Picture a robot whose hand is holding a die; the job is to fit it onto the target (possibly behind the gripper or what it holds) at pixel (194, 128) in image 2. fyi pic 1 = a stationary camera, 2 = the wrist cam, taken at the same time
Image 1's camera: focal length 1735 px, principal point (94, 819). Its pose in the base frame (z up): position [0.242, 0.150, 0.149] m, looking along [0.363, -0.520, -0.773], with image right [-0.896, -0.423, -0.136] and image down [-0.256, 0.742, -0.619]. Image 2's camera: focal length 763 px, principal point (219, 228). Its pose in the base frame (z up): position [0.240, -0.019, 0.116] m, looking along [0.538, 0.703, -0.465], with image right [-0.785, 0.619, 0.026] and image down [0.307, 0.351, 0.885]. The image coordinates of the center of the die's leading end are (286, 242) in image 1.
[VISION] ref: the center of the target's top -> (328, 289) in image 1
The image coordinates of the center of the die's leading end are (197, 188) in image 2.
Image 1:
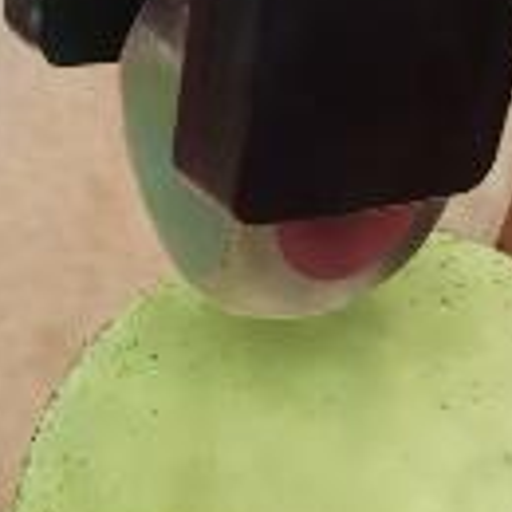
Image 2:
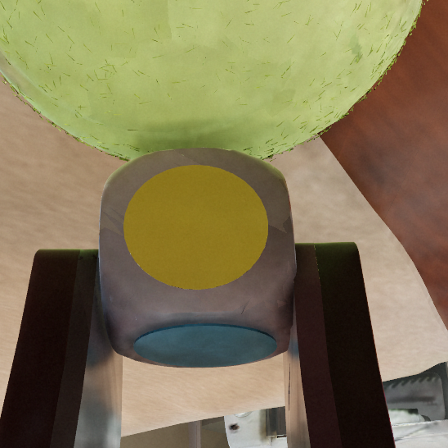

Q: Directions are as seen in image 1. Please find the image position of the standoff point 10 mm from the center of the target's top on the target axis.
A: (324, 178)

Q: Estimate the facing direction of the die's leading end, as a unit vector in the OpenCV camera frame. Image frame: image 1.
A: [0.15, 0.61, 0.78]

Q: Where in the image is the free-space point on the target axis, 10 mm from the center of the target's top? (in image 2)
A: (195, 202)

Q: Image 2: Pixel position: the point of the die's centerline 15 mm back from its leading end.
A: (198, 307)

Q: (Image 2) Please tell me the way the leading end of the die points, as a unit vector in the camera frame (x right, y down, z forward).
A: [-0.03, -0.89, 0.45]

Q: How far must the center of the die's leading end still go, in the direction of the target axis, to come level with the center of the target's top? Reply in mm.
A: 5.9 mm

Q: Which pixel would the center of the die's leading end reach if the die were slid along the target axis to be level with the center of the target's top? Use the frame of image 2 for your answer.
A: (196, 146)

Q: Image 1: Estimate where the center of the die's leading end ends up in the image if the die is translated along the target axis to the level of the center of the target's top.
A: (290, 307)

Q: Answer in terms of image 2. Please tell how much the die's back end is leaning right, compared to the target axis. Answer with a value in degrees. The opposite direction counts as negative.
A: 0

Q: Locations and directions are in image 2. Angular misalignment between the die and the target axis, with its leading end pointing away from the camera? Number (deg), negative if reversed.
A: -1

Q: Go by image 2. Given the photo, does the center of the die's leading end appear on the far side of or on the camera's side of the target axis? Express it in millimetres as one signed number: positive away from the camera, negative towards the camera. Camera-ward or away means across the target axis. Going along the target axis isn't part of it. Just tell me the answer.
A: 3.7

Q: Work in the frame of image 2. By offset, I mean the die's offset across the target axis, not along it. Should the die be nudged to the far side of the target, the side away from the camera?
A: No
